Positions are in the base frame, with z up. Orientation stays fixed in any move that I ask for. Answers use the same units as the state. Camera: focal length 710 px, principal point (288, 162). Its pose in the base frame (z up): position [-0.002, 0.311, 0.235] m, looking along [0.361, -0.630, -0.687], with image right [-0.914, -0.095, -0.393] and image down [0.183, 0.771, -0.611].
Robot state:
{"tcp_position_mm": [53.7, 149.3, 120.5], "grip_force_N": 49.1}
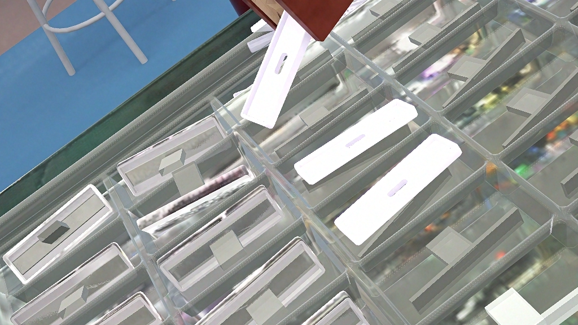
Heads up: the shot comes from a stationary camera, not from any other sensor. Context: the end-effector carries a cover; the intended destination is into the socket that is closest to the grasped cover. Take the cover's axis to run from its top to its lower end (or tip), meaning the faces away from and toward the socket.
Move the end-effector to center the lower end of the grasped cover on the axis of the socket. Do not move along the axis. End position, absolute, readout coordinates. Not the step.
[53.5, 147.3, 120.5]
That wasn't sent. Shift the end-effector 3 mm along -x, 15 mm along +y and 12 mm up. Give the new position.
[50.7, 164.3, 132.5]
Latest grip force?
49.1 N
